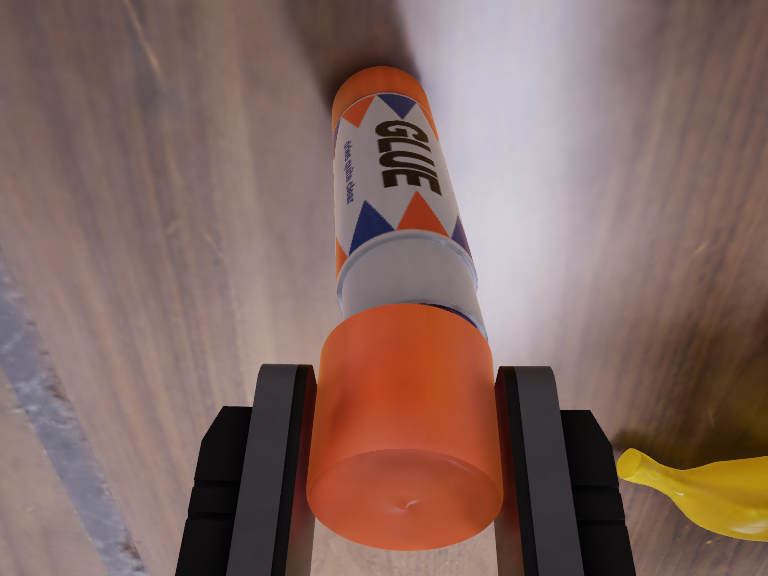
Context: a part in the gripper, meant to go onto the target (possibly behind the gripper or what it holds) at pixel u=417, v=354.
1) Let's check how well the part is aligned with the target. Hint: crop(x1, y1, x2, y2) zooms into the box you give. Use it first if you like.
crop(260, 216, 620, 576)
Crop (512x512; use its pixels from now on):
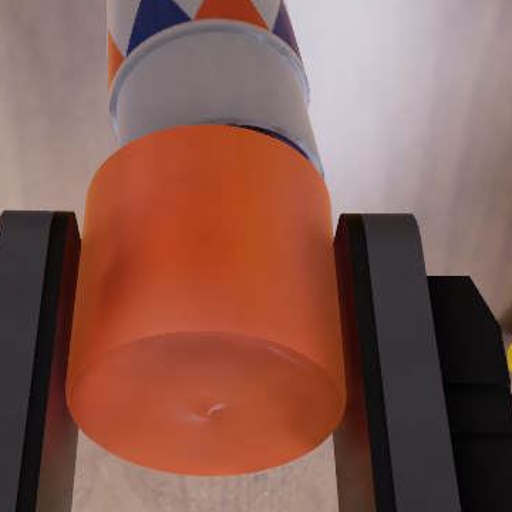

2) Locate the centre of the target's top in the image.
[223, 197]

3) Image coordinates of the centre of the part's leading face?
[207, 211]

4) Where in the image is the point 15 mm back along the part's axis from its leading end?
[206, 324]

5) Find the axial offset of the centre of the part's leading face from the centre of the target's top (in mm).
7.2

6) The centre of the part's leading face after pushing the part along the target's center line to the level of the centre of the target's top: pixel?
[202, 167]

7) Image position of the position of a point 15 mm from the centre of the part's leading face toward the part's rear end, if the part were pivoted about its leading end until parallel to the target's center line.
[221, 319]

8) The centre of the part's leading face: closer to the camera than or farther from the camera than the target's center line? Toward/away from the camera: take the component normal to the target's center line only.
Closer

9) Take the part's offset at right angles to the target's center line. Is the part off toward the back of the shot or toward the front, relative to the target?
Toward the front

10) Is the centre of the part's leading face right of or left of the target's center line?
Left

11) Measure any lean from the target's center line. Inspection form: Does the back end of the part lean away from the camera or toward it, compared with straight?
The back end leans 3° away from the camera.

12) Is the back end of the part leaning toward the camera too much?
No

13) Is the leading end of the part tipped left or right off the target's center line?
Right

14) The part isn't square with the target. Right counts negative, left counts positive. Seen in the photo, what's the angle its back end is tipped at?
6°
